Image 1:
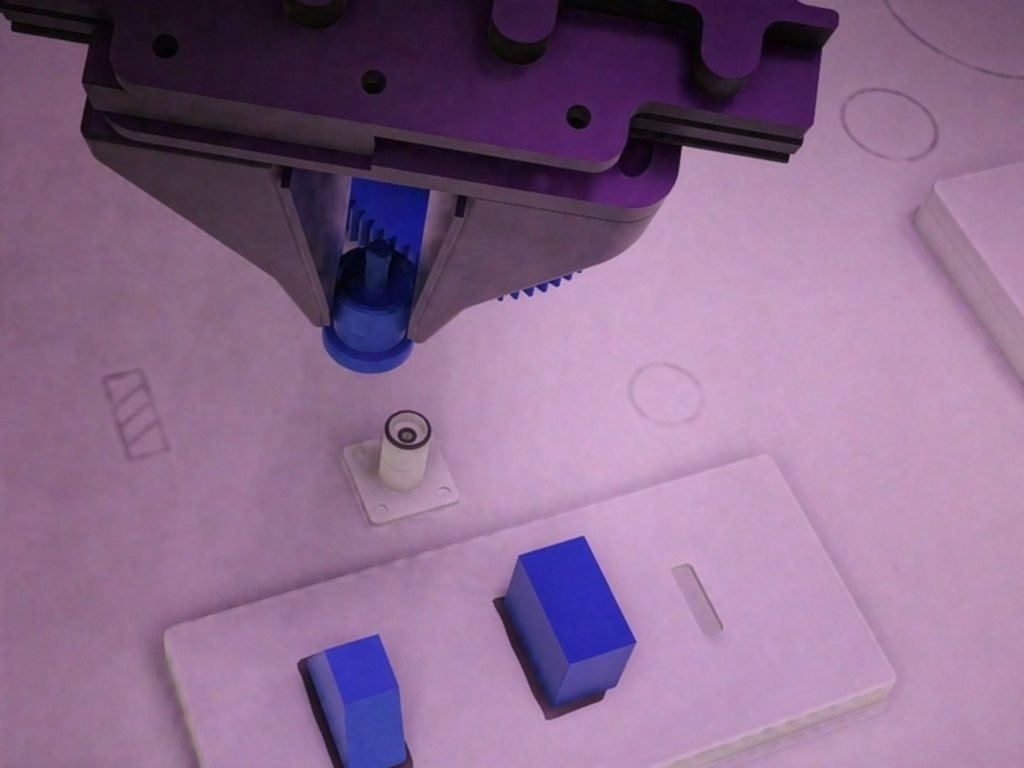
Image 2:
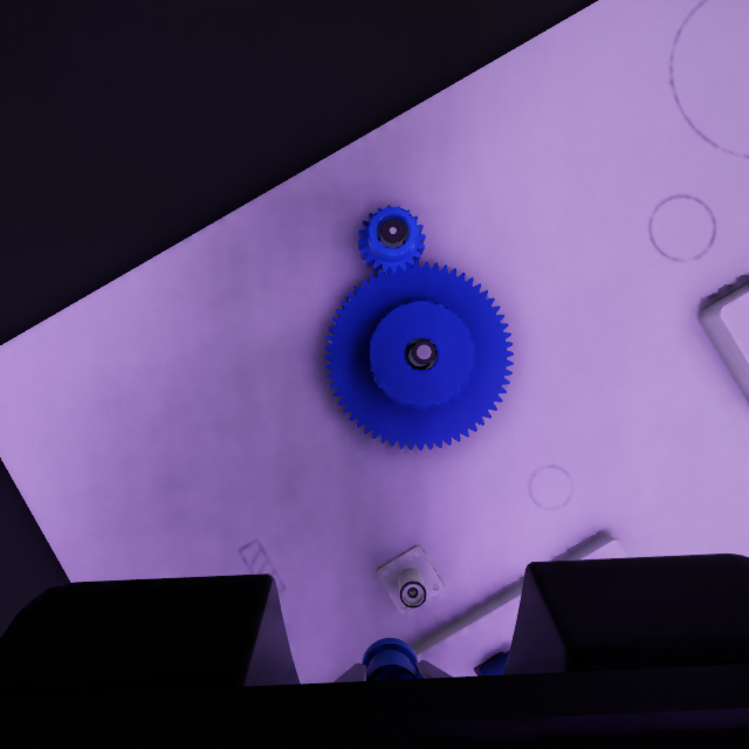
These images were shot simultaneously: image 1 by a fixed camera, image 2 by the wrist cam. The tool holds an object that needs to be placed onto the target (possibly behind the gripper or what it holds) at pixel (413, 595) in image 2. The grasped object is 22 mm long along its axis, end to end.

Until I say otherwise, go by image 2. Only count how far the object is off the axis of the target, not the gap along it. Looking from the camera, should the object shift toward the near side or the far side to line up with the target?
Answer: Near side

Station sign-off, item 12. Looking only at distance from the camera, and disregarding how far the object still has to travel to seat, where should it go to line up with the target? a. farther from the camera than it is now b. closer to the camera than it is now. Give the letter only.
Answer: b

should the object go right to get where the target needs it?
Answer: yes

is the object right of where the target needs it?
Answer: no

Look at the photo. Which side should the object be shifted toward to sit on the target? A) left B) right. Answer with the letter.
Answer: B
